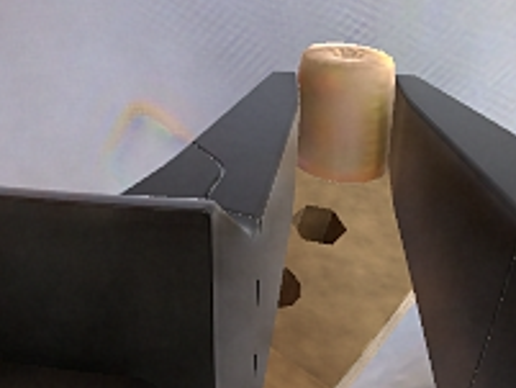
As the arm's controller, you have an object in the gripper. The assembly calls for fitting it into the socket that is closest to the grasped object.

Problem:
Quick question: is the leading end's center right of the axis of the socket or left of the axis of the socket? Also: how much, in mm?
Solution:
7.1 mm right

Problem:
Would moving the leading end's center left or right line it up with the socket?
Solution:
Left

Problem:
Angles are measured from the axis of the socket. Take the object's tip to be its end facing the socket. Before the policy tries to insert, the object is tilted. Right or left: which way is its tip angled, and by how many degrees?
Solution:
Right, 12 degrees

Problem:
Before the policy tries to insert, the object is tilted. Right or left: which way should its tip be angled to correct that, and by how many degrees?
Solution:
Left, 12 degrees

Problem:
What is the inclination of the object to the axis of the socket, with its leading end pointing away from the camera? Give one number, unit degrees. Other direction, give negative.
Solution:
-7

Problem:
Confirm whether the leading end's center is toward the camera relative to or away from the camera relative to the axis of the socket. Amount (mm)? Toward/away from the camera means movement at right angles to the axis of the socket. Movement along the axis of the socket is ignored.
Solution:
1.4 mm toward

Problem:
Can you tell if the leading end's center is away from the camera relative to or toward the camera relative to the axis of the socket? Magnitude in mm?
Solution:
1.4 mm toward

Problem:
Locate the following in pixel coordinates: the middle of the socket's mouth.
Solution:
(259, 279)

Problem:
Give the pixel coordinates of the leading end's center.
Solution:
(338, 164)

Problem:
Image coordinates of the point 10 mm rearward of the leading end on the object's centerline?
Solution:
(343, 110)

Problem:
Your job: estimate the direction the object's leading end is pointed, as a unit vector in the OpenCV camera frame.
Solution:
[-0.01, 0.93, 0.36]

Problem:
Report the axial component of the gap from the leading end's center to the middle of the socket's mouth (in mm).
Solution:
35.1

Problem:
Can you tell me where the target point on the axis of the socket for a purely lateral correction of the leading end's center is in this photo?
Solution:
(299, 147)

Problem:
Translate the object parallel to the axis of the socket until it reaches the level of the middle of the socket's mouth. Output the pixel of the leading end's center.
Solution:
(292, 295)
